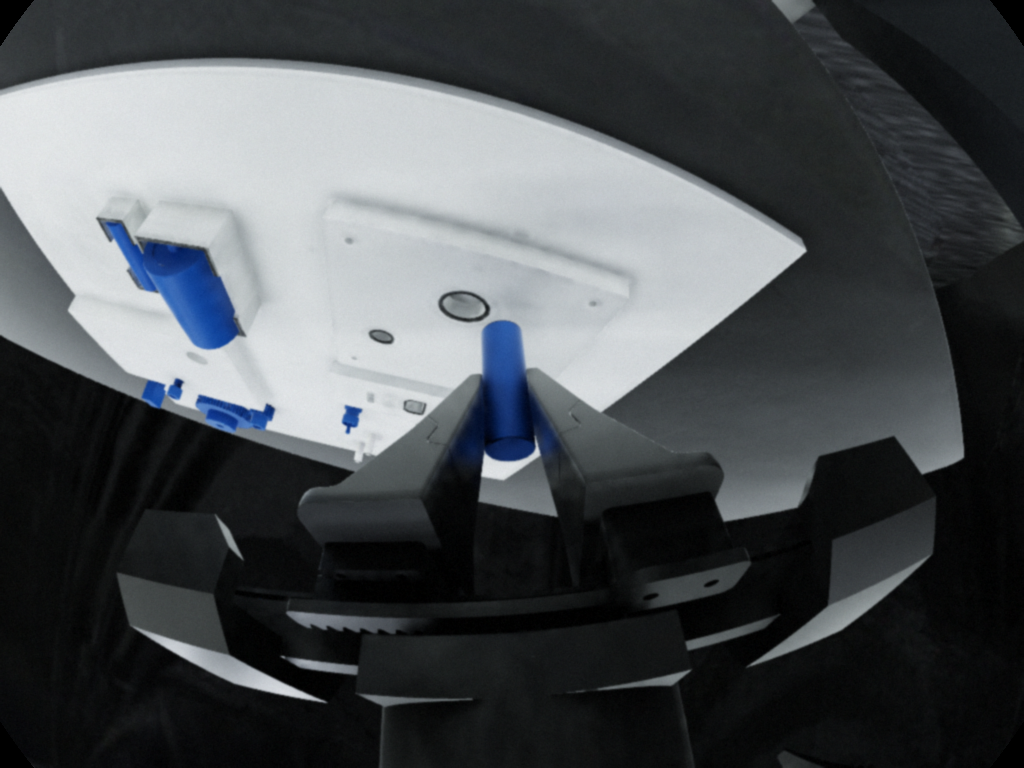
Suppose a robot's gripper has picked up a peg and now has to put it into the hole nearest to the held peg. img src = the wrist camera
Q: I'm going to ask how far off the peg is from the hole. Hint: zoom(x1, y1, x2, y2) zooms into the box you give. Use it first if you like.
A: zoom(370, 230, 620, 480)
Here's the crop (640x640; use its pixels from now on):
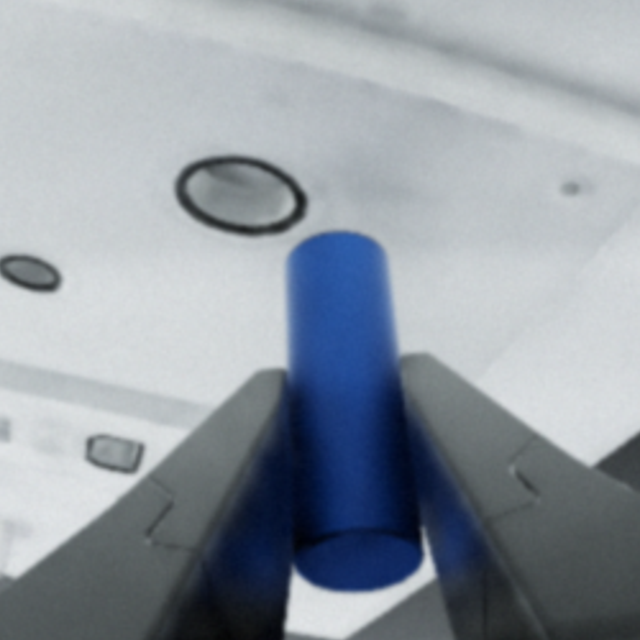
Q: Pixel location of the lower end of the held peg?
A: (336, 267)
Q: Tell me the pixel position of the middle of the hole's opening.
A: (240, 197)
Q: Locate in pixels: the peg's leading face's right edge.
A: (389, 270)
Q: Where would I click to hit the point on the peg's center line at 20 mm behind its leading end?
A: (344, 373)
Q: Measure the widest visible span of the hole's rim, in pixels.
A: 111
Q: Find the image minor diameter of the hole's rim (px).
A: 64
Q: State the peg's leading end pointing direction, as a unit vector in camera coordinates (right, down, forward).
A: [-0.07, -0.79, 0.61]
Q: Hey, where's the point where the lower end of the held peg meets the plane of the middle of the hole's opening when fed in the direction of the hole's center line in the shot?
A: (344, 207)
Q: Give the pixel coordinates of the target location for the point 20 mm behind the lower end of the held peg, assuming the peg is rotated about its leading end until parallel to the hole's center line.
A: (320, 389)
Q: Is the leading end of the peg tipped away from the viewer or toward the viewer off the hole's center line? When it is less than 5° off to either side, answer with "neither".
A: Away
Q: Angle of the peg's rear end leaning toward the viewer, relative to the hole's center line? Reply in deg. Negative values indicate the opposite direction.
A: 13
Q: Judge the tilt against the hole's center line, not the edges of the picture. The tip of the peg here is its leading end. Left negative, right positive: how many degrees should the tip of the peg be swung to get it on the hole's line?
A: 8°
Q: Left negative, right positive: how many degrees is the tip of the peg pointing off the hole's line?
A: -8°
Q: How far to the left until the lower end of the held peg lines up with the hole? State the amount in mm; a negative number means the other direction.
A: 16
